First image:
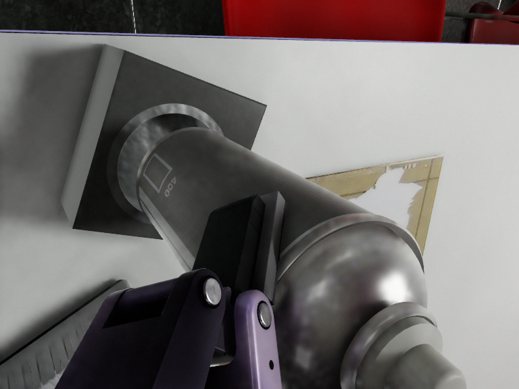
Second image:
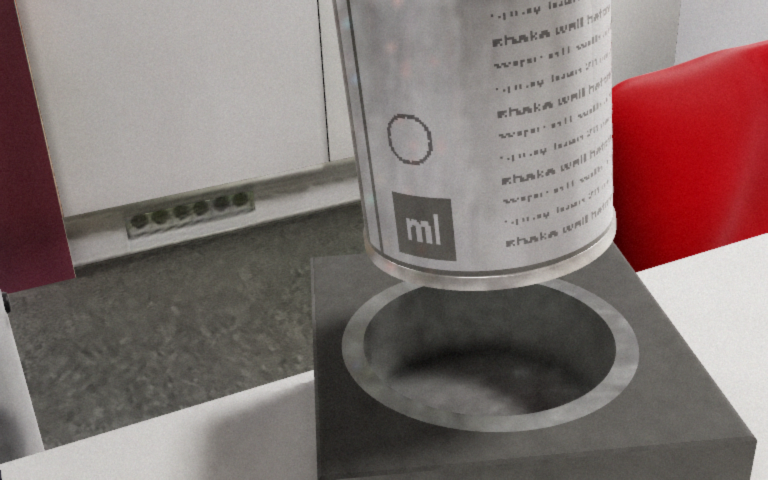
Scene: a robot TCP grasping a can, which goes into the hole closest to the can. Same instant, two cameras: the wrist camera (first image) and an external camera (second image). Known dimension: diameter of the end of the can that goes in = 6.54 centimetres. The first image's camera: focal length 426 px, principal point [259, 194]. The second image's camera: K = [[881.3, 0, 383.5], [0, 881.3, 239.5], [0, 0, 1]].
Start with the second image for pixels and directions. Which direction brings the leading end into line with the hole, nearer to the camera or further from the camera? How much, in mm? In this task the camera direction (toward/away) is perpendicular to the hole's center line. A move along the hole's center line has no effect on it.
Nearer, 1 mm

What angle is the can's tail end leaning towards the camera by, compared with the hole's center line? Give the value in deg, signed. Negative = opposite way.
0

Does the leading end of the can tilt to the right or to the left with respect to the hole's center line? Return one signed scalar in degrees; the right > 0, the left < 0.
5

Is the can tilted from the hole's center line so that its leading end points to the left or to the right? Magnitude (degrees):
Right, 5°

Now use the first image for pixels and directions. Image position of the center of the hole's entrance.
[172, 167]

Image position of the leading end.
[192, 182]

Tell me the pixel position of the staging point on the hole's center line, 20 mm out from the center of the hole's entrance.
[184, 176]

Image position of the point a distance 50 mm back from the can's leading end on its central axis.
[226, 212]

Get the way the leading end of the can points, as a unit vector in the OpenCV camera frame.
[-0.46, -0.31, 0.83]

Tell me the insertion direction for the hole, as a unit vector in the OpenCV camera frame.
[-0.52, -0.35, 0.78]

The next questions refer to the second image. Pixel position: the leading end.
[487, 229]

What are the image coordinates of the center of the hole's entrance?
[487, 338]

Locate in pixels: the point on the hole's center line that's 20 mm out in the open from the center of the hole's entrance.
[488, 275]

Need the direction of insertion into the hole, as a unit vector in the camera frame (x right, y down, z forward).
[0.04, 0.89, 0.45]

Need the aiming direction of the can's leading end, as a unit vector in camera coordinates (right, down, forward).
[0.12, 0.89, 0.43]

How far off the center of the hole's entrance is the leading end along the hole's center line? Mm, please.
33 mm

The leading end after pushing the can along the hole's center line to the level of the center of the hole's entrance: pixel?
[486, 336]

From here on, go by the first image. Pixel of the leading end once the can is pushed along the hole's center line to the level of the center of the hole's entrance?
[172, 165]

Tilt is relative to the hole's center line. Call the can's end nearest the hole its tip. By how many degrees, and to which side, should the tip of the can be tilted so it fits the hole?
4° to the left
